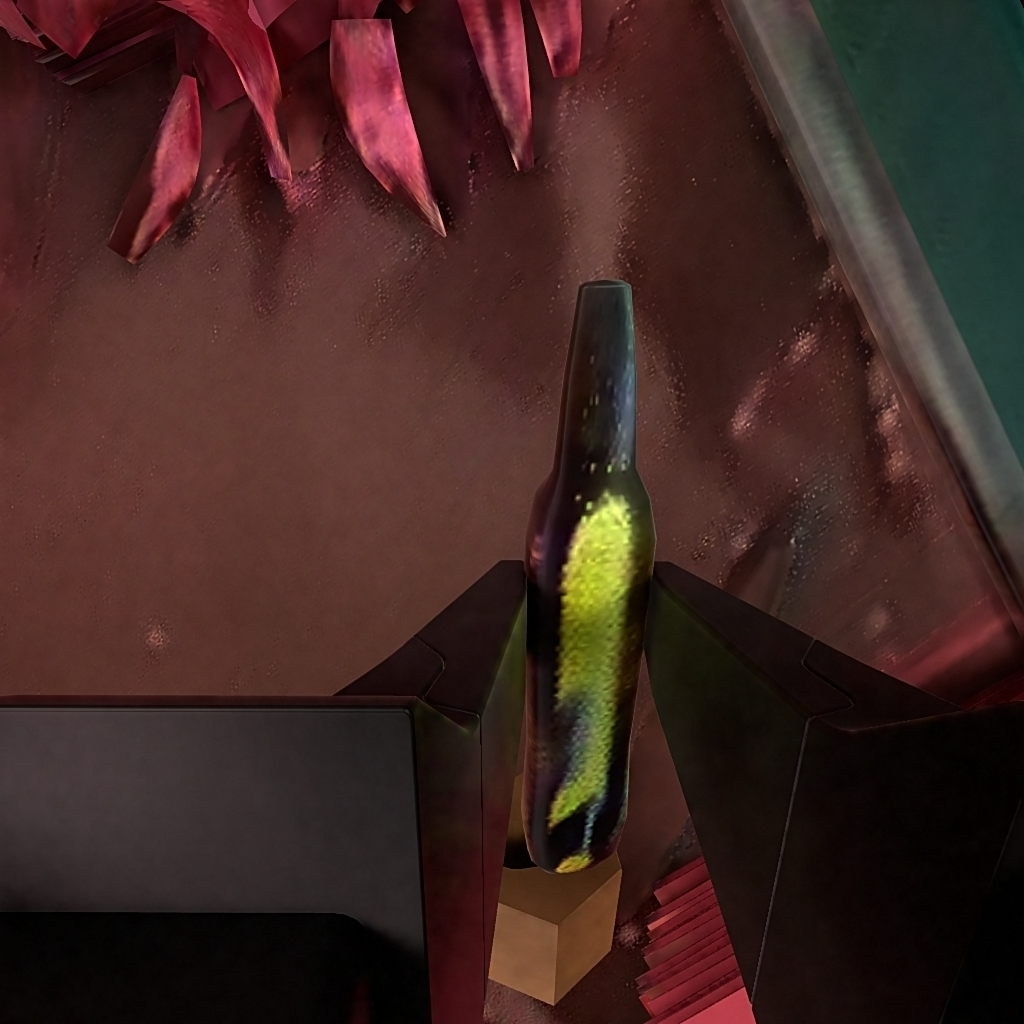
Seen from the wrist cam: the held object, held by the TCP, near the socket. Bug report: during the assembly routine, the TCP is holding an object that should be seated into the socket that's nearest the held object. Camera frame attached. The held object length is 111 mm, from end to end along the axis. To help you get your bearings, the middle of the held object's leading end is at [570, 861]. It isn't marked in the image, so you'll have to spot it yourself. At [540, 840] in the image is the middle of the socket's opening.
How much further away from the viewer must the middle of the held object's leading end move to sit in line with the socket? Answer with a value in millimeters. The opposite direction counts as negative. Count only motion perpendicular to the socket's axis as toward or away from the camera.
13.9
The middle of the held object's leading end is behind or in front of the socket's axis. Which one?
In front
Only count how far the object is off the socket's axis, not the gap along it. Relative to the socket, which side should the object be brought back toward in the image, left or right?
Left
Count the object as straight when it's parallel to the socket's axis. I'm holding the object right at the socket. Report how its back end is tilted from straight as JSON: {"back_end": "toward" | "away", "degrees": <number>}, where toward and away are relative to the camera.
{"back_end": "away", "degrees": 3.9}
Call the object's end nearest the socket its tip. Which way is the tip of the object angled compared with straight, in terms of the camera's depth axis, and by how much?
Toward the camera, 3.9°
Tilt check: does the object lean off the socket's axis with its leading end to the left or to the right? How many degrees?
Left, 0.1 degrees
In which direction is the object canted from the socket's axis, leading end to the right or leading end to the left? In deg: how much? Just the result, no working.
Left, 0.1 degrees
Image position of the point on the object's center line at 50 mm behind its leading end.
[583, 671]
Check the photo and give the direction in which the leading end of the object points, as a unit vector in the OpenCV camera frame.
[0.00, 0.87, 0.50]
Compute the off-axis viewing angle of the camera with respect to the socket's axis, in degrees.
31.0 degrees
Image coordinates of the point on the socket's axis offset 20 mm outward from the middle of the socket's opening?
[541, 786]
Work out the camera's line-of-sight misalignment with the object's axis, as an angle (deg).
33.6 degrees
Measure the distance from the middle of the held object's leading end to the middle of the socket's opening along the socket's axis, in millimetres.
16.8 mm
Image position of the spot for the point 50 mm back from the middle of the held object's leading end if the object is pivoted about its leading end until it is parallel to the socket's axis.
[582, 686]
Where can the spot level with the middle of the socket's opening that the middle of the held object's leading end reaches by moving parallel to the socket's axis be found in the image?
[567, 905]
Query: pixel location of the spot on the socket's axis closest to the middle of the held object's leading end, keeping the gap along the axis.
[541, 796]
